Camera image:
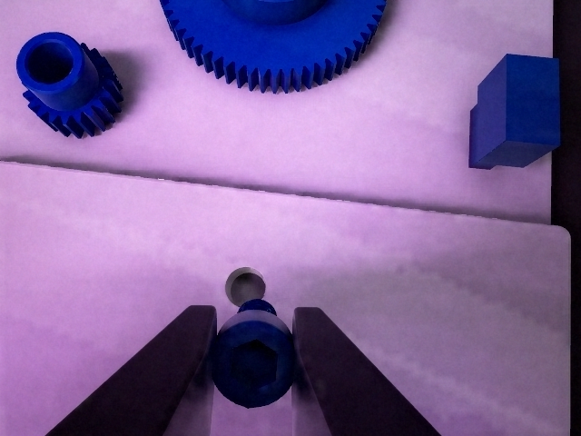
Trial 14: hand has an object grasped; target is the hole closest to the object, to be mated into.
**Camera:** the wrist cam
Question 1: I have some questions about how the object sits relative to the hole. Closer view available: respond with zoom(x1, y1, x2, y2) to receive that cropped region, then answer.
zoom(170, 220, 370, 420)
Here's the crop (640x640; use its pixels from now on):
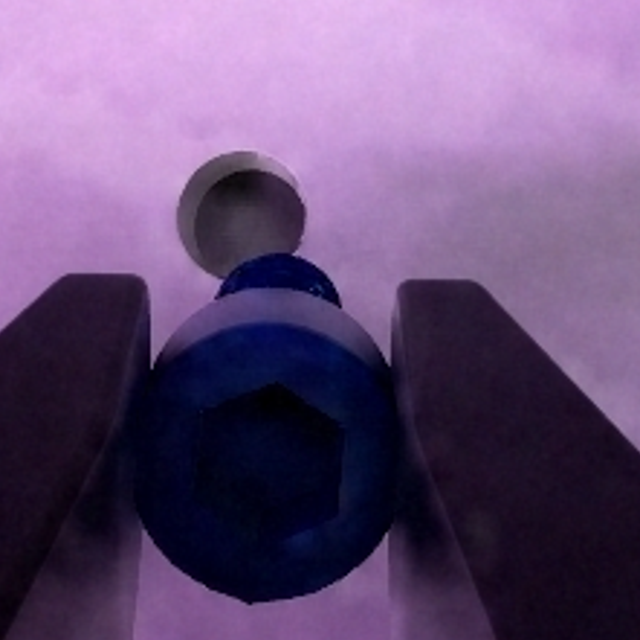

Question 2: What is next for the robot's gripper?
Tilt the object's top 13° up in the image, pivoting on its lower end. Move the object 3 mm left and 7 mm up in the image. Then push it straight in.
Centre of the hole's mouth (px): (242,215)
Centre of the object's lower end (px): (277,317)
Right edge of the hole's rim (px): (306,216)
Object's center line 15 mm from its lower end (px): (270,381)
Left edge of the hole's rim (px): (178,215)
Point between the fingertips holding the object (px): (252,367)
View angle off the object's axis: 13°
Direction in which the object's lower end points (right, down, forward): [-0.04, -0.03, 1.00]

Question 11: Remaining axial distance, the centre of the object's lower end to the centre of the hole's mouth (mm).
Hard to tell when looking along the axis: probably 3 to 15 mm. A side view would settle it.
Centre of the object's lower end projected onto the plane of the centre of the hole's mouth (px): (282,317)
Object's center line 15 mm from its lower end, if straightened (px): (268,317)
